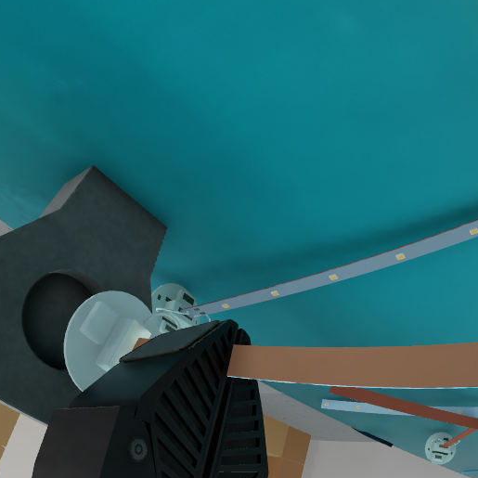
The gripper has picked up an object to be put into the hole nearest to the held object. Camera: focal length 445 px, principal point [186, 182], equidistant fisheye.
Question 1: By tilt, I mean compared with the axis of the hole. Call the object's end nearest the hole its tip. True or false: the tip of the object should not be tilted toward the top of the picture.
True
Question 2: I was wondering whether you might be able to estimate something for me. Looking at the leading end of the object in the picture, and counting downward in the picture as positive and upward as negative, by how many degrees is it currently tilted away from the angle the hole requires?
-4.8°
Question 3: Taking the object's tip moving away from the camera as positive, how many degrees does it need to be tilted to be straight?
2.4°
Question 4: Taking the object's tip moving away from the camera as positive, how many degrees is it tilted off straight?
-2.4°
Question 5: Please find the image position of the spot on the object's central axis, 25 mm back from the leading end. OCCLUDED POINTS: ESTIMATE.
[156, 352]
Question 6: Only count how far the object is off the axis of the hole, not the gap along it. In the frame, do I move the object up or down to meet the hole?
up
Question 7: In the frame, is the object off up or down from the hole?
down
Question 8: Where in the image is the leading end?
[113, 346]
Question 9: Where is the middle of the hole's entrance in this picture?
[70, 320]
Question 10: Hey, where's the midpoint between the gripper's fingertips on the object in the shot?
[203, 338]
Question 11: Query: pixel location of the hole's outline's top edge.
[67, 269]
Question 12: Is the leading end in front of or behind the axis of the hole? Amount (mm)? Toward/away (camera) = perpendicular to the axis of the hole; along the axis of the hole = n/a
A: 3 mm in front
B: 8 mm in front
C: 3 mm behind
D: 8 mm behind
C
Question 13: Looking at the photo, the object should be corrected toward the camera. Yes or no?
Yes
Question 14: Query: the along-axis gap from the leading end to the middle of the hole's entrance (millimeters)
28
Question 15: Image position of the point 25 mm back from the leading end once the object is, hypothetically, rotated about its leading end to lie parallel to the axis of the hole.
[153, 346]
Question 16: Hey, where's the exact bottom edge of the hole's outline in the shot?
[73, 371]
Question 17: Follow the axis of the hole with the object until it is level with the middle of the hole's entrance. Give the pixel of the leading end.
[78, 346]
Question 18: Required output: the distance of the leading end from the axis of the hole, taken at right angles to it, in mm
12
